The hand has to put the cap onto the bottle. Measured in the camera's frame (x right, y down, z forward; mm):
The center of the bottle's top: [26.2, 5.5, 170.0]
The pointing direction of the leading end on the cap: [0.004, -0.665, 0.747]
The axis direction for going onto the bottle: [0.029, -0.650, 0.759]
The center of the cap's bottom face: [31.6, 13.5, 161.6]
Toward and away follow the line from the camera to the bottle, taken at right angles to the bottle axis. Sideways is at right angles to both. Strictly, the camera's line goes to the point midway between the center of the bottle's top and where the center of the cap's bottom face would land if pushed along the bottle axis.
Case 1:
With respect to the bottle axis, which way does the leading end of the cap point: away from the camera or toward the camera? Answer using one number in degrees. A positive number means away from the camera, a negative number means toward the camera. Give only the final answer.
-1
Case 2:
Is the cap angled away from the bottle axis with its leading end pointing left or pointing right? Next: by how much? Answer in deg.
1° left
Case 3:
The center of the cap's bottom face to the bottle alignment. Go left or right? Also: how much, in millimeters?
5.4 mm left
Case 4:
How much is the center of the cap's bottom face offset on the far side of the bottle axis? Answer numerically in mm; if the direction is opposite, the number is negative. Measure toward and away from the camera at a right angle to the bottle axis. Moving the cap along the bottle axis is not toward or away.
1.8
